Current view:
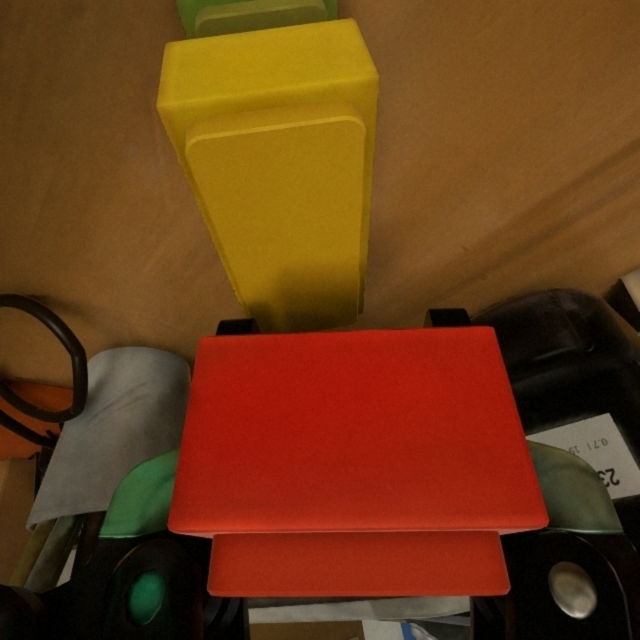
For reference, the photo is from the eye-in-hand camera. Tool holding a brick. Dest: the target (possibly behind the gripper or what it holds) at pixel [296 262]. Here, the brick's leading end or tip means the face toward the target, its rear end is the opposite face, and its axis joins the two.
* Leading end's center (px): (345, 418)
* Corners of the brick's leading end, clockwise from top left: (197, 334), (494, 323), (411, 456), (281, 459)
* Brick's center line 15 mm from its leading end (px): (349, 513)
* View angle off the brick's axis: 73°
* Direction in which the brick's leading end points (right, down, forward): [-0.01, -0.85, 0.52]
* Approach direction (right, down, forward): [-0.13, -0.84, 0.52]
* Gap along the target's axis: 31.2 mm
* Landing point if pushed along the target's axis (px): (321, 279)
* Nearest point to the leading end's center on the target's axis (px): (315, 410)
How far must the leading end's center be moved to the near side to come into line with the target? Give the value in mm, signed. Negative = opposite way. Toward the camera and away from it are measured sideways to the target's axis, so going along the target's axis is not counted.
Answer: 7.1
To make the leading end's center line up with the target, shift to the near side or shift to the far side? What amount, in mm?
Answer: Near side, 7.1 mm
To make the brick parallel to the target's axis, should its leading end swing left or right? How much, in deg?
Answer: Left, 7°
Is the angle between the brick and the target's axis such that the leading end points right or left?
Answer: Right
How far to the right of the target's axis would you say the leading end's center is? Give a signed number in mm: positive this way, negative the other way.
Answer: 4.7
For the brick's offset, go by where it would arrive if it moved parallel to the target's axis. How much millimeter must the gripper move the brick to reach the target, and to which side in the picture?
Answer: 4.7 mm to the left
